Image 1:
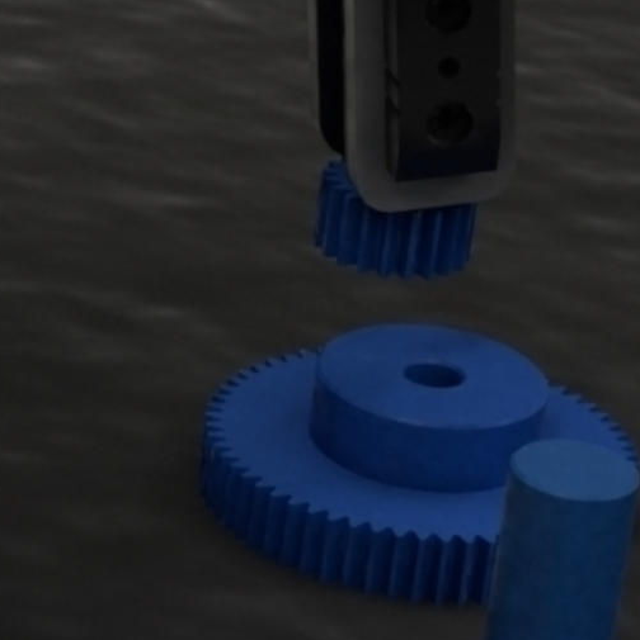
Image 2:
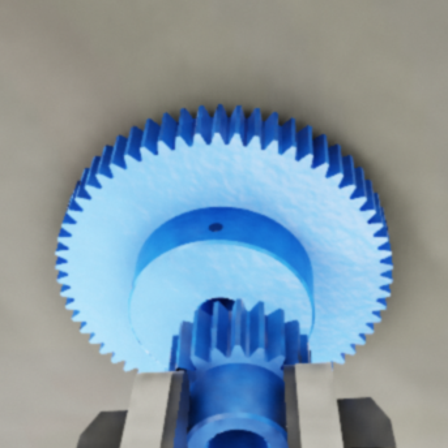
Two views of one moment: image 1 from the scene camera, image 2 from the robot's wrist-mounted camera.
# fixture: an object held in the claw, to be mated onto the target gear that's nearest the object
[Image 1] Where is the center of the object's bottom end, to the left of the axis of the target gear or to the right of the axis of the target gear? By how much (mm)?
Left, 8.2 mm
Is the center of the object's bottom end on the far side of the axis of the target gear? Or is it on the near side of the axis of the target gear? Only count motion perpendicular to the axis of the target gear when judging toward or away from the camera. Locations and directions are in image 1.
Far side
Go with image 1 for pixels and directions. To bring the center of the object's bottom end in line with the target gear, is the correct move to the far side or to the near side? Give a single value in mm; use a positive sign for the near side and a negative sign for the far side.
2.1
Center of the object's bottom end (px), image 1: [391, 248]
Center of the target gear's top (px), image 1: [433, 373]
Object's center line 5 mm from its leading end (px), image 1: [396, 215]
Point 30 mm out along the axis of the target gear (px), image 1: [461, 176]
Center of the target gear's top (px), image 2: [221, 317]
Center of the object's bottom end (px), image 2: [240, 352]
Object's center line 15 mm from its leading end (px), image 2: [238, 424]
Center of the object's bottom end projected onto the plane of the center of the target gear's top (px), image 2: [243, 284]
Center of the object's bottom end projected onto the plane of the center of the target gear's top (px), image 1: [376, 358]
